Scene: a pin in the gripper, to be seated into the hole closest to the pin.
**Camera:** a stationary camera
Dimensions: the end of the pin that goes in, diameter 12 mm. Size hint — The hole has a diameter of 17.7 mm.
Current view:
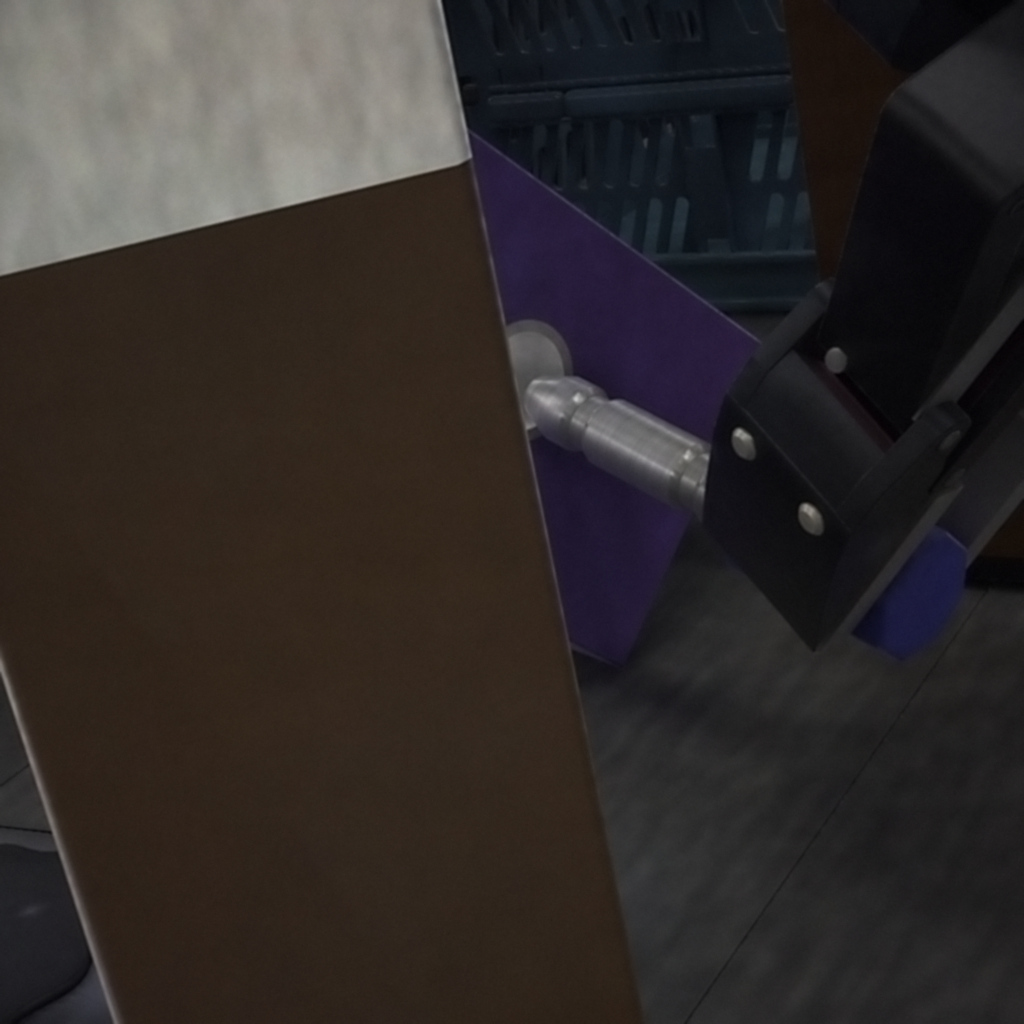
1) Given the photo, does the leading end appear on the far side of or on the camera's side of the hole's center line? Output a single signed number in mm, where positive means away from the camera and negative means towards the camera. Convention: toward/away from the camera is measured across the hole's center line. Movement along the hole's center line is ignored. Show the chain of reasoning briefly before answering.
Leading end at (537, 394), hole at (524, 381)
Gap along the axis ≈ 3.4 mm
Pushed straight in, it lands at (525, 391)
Its miss has a component of 3.1 px away from the camera
Scale that way ≈ 4.39 px/mm
Offset = 3.1 / 4.39 = 0.7 mm
=> 0.7
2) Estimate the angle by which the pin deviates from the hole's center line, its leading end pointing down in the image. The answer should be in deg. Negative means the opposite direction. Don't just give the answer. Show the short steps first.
Leading end at (537, 394)
50 mm back along its center line: (747, 505)
If it were straight, that would be at (733, 441)
The difference has a component of 60.3 px down in the image
At about 6.31 px/mm, that's 60.3 / 6.31 = 9.6 mm
Its back end leans asin(9.6 / 50) = 11° that way, so its leading end points up in the image
=> -11
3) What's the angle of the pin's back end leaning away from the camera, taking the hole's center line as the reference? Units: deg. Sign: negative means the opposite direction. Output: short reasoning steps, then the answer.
Leading end at (537, 394)
50 mm back along its center line: (747, 505)
If it were straight, that would be at (733, 441)
The difference has a component of 36.4 px away from the camera
At about 4.46 px/mm, that's 36.4 / 4.46 = 8.2 mm
Its back end leans asin(8.2 / 50) = 9° that way, so its leading end points towards the camera
=> 9
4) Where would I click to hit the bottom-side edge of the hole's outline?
(513, 429)
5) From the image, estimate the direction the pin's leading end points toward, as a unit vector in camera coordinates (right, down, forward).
[-0.67, -0.39, 0.63]
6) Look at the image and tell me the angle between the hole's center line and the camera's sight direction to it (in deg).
39
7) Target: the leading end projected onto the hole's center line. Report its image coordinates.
(536, 383)
